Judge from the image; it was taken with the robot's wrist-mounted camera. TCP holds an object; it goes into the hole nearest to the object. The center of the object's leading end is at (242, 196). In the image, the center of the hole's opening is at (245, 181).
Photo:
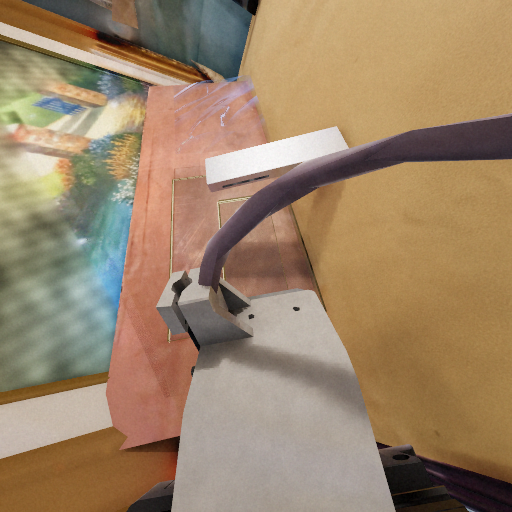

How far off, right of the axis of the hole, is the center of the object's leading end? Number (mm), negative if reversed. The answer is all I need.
-6.5
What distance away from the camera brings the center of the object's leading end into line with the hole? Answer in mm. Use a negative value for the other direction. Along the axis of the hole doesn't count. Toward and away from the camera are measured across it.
2.3
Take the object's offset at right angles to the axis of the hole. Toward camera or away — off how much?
2.3 mm toward the camera.
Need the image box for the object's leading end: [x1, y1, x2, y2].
[217, 192, 266, 201]
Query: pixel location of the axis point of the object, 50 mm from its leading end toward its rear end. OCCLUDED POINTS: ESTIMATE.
(248, 239)
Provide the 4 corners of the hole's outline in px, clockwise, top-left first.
(222, 185), (268, 174), (269, 177), (222, 187)
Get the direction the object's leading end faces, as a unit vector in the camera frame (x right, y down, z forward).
[-0.15, -0.92, 0.37]
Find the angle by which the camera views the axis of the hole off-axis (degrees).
44.0°
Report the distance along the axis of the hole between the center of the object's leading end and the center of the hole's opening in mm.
22.4 mm
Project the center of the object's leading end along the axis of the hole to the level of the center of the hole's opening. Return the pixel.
(239, 180)
